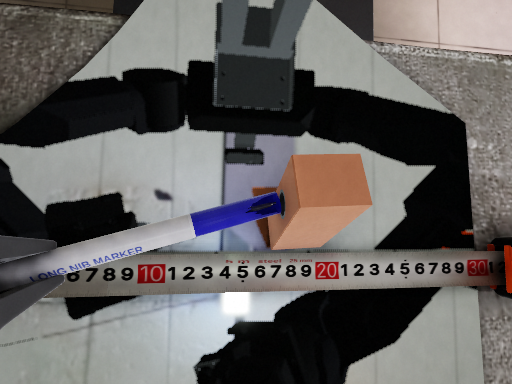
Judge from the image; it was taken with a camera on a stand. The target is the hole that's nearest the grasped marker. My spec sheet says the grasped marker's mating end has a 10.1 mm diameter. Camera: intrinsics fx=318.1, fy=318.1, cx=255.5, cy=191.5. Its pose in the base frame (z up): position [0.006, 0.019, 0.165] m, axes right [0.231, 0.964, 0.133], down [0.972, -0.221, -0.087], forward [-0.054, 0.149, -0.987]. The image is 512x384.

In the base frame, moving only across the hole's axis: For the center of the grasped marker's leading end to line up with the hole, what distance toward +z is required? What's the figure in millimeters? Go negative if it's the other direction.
-1.5
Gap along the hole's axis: 2.6 mm
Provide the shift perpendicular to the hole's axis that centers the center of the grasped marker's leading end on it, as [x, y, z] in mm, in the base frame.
[0.8, -0.1, -1.5]
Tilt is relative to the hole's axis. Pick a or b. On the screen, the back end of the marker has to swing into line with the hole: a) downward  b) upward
b
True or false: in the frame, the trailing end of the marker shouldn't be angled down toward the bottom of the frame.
True
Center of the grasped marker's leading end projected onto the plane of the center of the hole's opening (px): (282, 202)
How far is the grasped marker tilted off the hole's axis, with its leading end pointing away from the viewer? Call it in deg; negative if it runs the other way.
+6
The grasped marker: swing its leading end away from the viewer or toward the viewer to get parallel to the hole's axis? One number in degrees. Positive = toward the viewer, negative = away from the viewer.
+6
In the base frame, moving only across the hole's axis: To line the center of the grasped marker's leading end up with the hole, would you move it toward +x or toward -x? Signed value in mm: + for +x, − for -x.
+0.8
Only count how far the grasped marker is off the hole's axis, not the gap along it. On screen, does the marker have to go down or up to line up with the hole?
Down
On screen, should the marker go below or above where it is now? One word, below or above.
below
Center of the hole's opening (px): (282, 204)
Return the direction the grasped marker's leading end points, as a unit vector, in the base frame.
[-0.03, 1.00, -0.09]
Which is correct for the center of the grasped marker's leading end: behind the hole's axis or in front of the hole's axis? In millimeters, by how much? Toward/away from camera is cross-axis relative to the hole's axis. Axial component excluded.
1.5 mm in front
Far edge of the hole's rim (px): (279, 204)
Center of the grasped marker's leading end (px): (277, 202)
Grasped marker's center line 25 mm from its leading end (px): (223, 217)
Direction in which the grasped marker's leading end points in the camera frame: [0.94, -0.24, 0.24]
